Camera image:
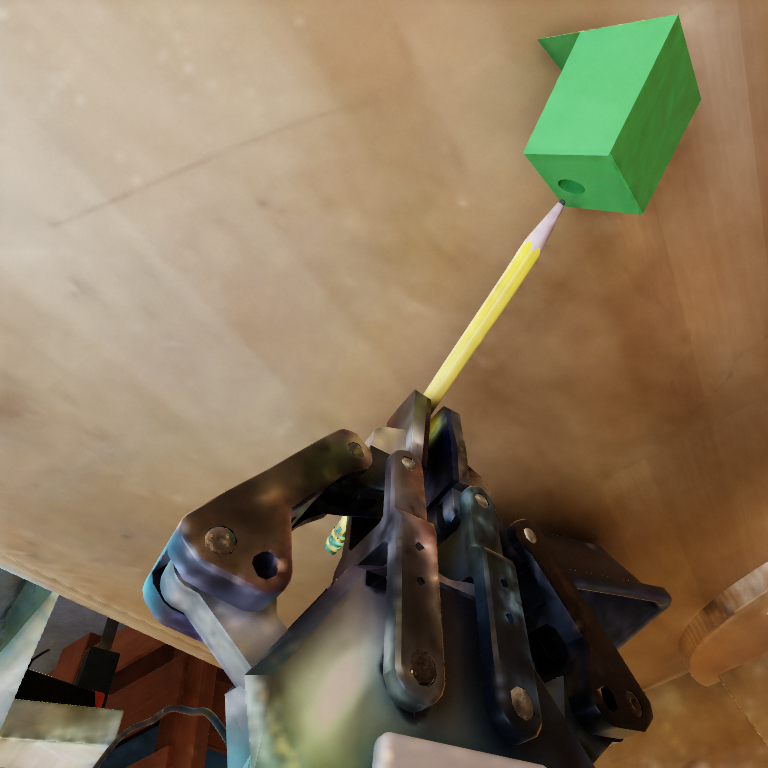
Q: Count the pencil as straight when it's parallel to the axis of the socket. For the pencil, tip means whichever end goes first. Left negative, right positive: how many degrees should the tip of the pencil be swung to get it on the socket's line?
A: -9°
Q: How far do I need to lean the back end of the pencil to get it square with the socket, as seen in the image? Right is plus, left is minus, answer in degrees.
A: 9°
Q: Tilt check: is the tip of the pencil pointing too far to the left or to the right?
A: right
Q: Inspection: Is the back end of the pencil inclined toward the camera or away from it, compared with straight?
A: The back end is inclined 18° away from the camera.
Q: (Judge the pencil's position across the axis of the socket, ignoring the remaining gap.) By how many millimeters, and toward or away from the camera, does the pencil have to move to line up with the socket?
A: 5.2 mm toward the camera.
